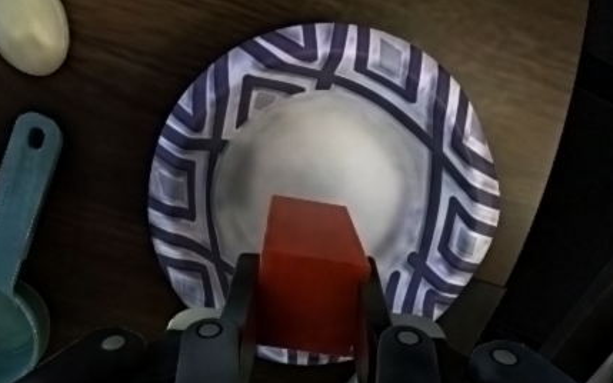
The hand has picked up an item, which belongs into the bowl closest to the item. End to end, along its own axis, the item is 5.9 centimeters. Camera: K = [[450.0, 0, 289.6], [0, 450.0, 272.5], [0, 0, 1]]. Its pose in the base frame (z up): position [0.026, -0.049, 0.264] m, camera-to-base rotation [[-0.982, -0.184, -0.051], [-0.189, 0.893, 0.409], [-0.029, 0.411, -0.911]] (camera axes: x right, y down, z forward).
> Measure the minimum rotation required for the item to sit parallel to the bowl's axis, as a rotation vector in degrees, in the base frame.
[0, 1, 0]
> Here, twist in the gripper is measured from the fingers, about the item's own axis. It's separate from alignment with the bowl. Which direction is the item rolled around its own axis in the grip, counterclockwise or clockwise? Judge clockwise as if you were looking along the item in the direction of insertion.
Clockwise
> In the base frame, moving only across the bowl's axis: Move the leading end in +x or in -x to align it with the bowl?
-x
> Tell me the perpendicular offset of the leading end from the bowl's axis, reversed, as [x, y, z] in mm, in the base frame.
[-7.0, -1.3, 0.0]
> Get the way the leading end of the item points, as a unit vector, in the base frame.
[0.02, 0.01, -1.00]
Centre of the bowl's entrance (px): (319, 220)
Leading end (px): (303, 235)
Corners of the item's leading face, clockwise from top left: (271, 193), (347, 205), (332, 274), (261, 264)
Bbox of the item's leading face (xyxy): [261, 193, 347, 274]
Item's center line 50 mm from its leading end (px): (306, 292)
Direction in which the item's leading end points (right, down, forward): [0.00, -0.41, 0.91]
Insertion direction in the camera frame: [0.03, -0.41, 0.91]
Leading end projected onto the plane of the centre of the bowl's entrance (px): (303, 220)
